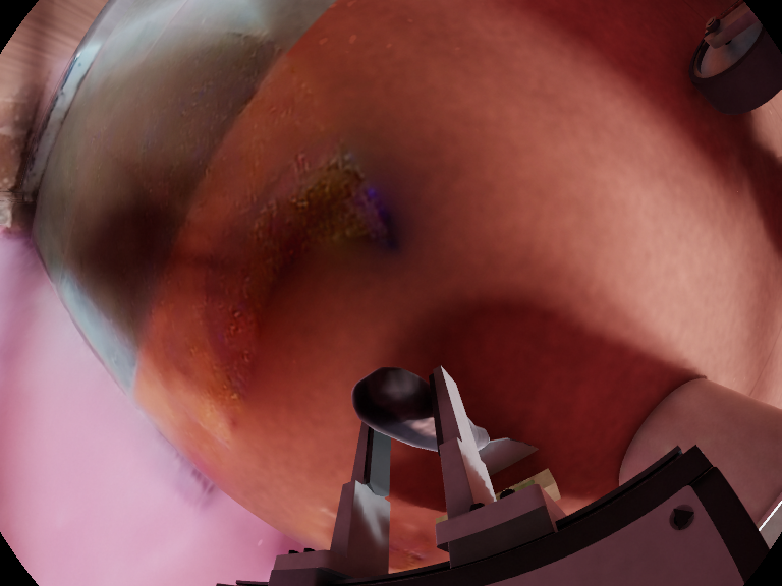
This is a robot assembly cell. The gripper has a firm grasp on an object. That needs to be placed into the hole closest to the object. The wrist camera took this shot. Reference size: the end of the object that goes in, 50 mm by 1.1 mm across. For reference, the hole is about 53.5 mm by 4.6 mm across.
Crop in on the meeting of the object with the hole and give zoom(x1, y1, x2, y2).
zoom(300, 250, 620, 570)
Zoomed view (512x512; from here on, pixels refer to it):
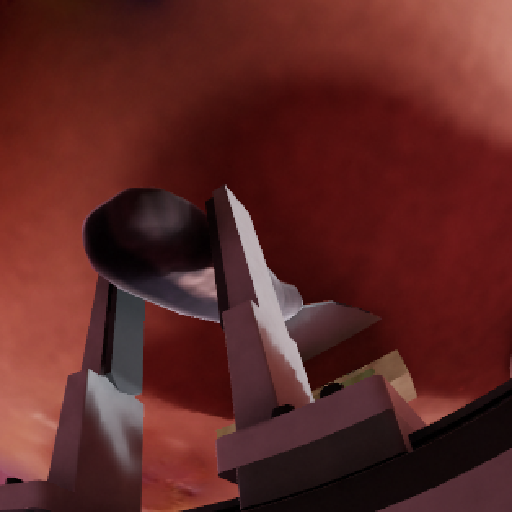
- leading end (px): [341, 341]
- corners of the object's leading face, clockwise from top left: [301, 361], [380, 317], [381, 319], [302, 362]
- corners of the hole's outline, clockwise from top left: [283, 408], [373, 366], [376, 373], [285, 415]
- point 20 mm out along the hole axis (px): [319, 378]
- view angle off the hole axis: 27 deg
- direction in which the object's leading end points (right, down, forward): [0.59, 0.57, 0.58]
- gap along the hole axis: 14.1 mm
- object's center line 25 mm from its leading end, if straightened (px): [329, 320]
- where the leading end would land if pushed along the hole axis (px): [347, 351]

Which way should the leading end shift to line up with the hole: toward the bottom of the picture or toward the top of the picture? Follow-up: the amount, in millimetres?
20.5 mm down

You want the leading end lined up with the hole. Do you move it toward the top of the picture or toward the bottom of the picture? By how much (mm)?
20.5 mm down

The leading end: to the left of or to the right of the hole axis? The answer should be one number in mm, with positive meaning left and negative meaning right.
-15.5

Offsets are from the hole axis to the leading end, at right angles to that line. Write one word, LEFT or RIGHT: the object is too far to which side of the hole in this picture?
RIGHT

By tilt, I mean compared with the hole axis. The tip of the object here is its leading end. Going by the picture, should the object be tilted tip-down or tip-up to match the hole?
tip-down

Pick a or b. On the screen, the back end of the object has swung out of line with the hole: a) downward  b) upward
a

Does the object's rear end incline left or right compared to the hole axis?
left

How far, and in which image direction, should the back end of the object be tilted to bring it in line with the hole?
8° to the right
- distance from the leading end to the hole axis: 25.7 mm
